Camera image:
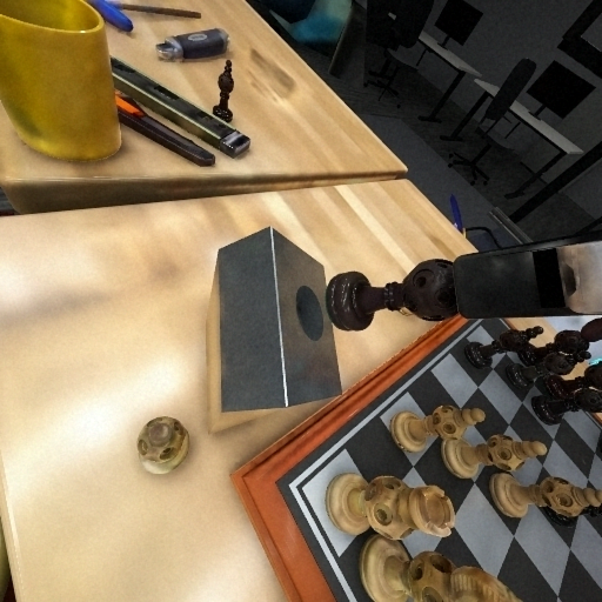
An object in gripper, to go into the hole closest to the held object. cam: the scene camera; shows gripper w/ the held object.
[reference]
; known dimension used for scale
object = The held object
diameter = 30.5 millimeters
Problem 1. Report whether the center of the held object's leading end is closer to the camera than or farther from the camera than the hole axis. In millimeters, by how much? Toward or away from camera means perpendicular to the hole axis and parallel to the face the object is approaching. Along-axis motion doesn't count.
1.6 mm farther
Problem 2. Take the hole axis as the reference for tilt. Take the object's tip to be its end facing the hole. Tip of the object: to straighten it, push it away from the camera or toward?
Toward
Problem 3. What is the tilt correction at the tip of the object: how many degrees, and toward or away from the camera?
17° toward the camera
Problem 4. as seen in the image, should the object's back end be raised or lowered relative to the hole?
it should be raised.
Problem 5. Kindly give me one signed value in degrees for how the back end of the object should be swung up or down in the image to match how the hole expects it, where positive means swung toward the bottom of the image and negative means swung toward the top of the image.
-6°
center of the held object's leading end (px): (342, 302)
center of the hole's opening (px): (310, 312)
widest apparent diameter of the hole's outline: 57 px
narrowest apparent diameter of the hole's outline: 24 px
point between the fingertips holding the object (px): (467, 284)
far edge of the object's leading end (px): (358, 299)
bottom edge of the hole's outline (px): (317, 340)
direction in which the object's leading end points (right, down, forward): [-0.71, 0.10, 0.70]
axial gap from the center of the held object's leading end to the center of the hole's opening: 18.6 mm
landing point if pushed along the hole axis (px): (311, 310)
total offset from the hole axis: 2.0 mm
